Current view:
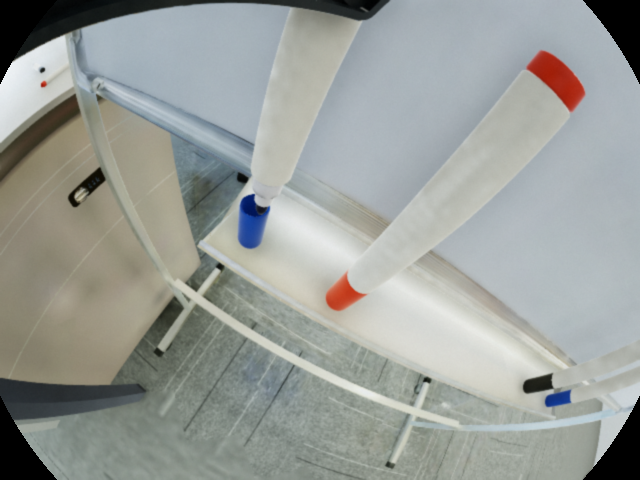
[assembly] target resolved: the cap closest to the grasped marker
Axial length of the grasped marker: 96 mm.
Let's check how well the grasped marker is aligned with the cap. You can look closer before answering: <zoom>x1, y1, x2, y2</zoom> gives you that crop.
<zoom>170, 120, 330, 280</zoom>
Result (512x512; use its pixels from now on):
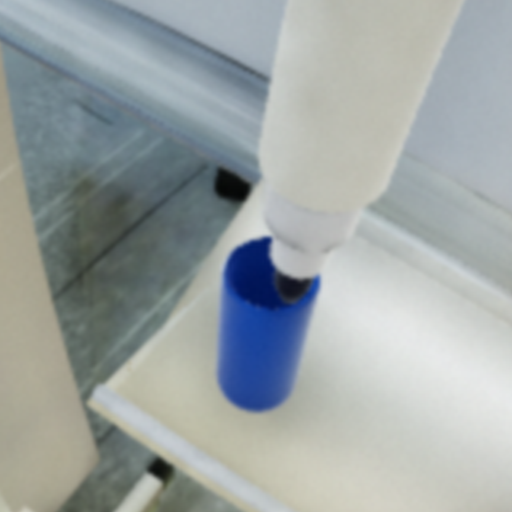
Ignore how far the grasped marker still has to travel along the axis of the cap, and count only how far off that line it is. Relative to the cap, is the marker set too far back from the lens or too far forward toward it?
Too far forward toward the lens, 4.3 mm.
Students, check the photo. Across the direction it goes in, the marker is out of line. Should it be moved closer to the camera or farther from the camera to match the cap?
Farther
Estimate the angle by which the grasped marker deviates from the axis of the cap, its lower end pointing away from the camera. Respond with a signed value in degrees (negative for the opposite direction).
2
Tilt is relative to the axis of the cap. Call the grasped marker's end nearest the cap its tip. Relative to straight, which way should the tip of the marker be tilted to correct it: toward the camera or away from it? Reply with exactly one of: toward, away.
toward
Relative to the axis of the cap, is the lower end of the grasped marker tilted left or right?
Left
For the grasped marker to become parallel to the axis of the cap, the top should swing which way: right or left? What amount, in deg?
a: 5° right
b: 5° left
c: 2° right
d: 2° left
d
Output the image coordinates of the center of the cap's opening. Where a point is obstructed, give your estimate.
(271, 273)
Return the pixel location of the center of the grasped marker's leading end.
(288, 298)
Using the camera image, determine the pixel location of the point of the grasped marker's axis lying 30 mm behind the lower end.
(350, 72)
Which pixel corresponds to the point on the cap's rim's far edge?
(277, 241)
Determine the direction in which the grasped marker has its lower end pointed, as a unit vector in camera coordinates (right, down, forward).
[-0.34, 0.45, 0.83]
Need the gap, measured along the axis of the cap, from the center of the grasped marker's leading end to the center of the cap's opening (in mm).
2.0 mm
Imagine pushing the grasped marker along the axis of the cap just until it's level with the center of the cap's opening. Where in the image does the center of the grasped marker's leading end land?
(286, 309)
